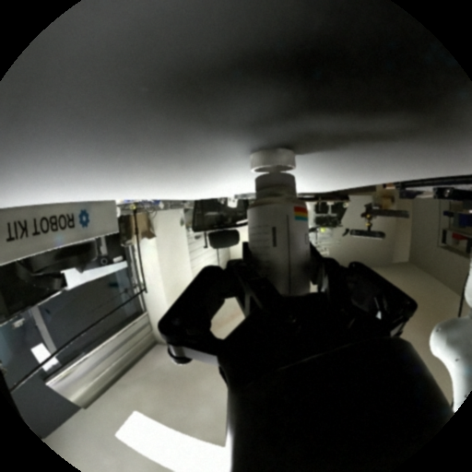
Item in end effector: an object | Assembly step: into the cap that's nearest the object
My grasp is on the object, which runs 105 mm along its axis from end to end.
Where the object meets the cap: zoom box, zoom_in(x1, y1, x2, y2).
zoom_in(190, 150, 400, 360)
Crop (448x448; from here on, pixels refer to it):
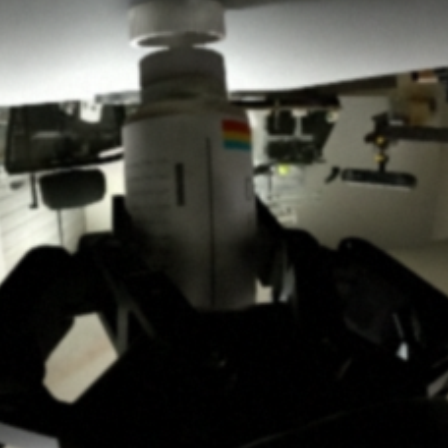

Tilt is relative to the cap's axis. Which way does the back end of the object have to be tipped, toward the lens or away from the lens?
Away from the lens

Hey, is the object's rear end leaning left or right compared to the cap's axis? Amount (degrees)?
1° right

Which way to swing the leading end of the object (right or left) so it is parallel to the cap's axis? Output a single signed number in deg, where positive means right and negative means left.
1

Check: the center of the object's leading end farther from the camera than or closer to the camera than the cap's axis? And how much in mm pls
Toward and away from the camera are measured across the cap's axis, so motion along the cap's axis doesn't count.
Hard to tell from this view: somewhere between 18.0 mm closer and 3.0 mm farther. I'd look again from closer, or from another side.

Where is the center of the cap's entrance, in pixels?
[177, 41]

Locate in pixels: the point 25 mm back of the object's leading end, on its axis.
[186, 122]

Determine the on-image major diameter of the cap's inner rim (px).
85

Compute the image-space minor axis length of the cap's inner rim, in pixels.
14

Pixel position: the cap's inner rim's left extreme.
[135, 44]

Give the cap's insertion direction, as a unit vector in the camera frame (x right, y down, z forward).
[-0.07, -0.98, -0.16]

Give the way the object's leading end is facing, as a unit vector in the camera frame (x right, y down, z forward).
[-0.03, -1.00, 0.06]

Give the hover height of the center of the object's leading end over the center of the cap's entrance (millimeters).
9.3

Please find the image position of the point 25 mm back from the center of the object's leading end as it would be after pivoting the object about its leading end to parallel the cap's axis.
[185, 124]

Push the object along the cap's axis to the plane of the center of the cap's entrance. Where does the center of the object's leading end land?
[179, 39]
